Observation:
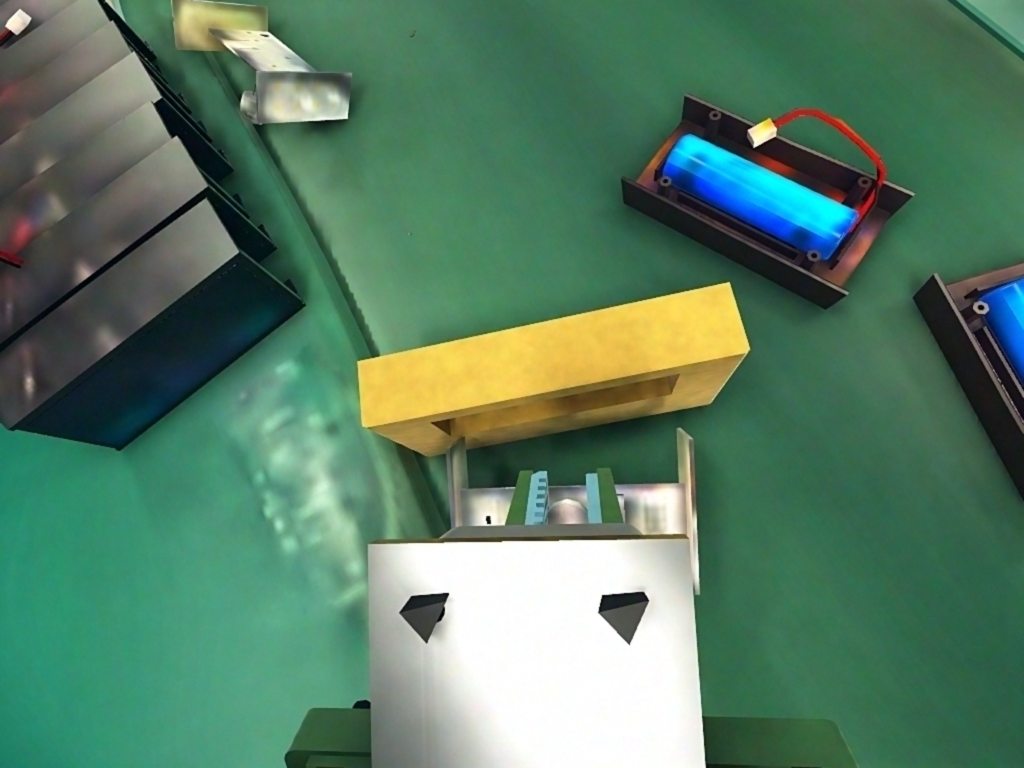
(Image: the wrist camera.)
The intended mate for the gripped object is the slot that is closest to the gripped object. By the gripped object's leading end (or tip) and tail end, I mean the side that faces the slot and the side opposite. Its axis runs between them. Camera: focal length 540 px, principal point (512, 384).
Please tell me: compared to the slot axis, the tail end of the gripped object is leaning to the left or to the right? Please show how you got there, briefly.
Leading end at (566, 437)
20 mm back along its center line: (570, 503)
If it were straight, that would be at (579, 505)
The difference has a component of 8.6 px to the left
At about 3.4 px/mm, that's 8.6 / 3.4 = 2.5 mm
Its tail end leans asin(2.5 / 20) = 7° that way, so its leading end points to the right
Final answer: Left
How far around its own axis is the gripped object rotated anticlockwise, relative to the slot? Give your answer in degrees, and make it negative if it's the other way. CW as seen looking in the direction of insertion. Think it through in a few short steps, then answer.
Across its leading end, its midline runs from (454, 442) to (686, 433)
Matched to the slot, that would run from (453, 442) to (686, 433)
So it's rolled about 0°
Final answer: 0
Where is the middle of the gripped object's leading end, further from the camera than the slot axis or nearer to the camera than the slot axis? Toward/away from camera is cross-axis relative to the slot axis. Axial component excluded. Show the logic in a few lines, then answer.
Leading end at (566, 437), slot at (555, 408)
Gap along the axis ≈ 8.8 mm
Pushed straight in, it lands at (561, 409)
Its miss has a component of 2.6 px further from the camera
Scale that way ≈ 0.81 px/mm
Offset = 2.6 / 0.81 = 3.2 mm
Final answer: Further
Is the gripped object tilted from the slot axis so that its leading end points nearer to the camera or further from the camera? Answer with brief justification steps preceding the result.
If it were straight, the gripped object would be seen about 79° from end-on
It's seen about 100° from end-on
Its tail end leans 100 - 79 = 21° further from the camera, so its leading end points nearer to the camera
Final answer: Nearer
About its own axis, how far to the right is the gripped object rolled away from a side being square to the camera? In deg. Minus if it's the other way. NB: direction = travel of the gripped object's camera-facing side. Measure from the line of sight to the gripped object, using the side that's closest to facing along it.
-3
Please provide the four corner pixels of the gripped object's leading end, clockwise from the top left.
(445, 448), (461, 436), (680, 427), (693, 439)
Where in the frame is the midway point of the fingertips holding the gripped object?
(567, 509)
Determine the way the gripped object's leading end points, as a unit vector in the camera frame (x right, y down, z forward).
[-0.06, -1.00, -0.06]
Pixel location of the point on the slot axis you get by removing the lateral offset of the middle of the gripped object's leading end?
(560, 436)
